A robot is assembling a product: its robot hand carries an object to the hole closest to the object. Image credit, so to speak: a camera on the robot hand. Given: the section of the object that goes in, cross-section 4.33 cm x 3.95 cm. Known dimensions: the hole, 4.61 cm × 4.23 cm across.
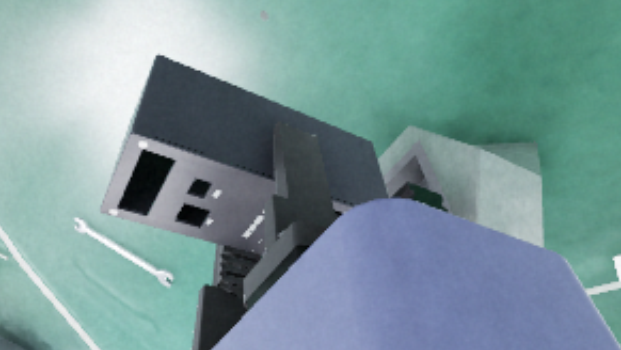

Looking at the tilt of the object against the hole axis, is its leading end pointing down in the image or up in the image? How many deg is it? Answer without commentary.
0°
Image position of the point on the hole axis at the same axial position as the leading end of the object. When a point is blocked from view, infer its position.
(354,204)
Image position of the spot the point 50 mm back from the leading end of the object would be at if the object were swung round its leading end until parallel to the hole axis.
(249,171)
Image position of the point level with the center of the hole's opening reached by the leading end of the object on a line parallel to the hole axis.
(401,223)
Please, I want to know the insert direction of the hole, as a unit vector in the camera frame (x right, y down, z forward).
[0.88, 0.33, 0.35]
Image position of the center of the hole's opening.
(399,220)
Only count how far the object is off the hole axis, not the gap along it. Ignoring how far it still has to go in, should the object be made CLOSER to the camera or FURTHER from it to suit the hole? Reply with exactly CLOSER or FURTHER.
FURTHER
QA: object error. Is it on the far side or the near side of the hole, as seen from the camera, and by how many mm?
Near side, 2 mm
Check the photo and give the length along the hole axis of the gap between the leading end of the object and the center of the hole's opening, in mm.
25 mm
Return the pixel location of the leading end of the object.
(356,208)
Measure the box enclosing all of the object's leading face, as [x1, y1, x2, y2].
[325, 142, 398, 276]
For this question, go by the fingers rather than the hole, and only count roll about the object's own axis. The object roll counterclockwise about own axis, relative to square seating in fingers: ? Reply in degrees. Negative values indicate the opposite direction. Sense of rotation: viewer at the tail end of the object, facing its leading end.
-1
